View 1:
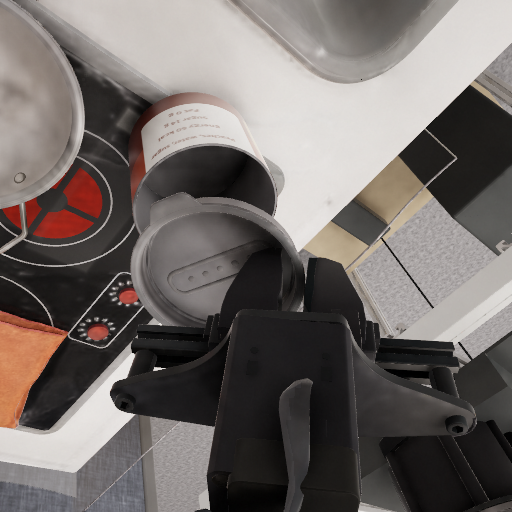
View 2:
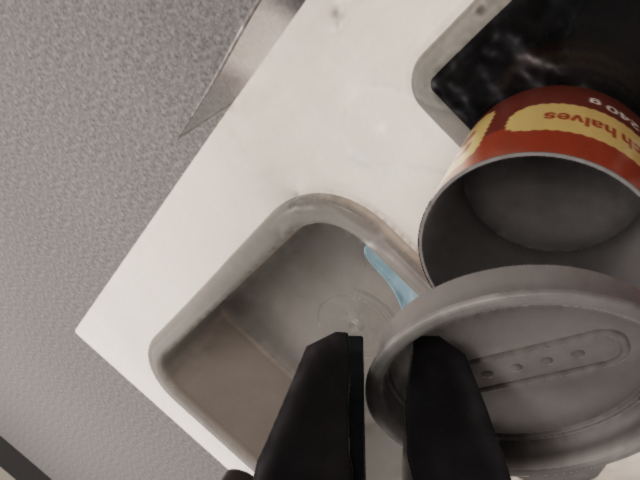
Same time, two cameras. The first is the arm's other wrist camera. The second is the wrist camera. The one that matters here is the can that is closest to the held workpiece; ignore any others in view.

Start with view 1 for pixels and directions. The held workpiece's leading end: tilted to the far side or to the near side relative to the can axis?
far side

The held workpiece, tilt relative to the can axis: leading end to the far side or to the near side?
far side

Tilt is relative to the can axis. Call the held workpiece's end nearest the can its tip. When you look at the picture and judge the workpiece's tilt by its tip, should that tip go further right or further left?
The tip should go further left.

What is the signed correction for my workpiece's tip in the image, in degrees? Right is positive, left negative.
-17°

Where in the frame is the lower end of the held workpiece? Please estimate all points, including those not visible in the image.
(220, 266)

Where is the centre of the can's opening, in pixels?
(207, 209)

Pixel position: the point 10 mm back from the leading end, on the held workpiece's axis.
(217, 281)

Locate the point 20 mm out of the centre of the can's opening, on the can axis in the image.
(214, 236)

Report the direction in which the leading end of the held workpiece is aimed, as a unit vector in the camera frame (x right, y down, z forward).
[0.09, -0.56, 0.82]

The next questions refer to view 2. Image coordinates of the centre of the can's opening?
(532, 260)

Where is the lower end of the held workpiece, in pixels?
(515, 362)

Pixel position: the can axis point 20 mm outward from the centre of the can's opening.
(523, 305)

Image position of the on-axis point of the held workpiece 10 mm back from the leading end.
(523, 401)

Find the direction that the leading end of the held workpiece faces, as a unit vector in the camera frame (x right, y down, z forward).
[0.10, -0.66, 0.75]

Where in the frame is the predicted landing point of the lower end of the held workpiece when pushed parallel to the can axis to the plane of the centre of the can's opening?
(535, 262)

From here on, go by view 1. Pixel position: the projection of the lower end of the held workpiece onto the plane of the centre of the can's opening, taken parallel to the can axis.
(205, 208)

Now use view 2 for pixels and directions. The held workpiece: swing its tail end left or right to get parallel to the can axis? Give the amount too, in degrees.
18° left

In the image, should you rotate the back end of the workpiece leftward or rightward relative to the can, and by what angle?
Leftward, 18°
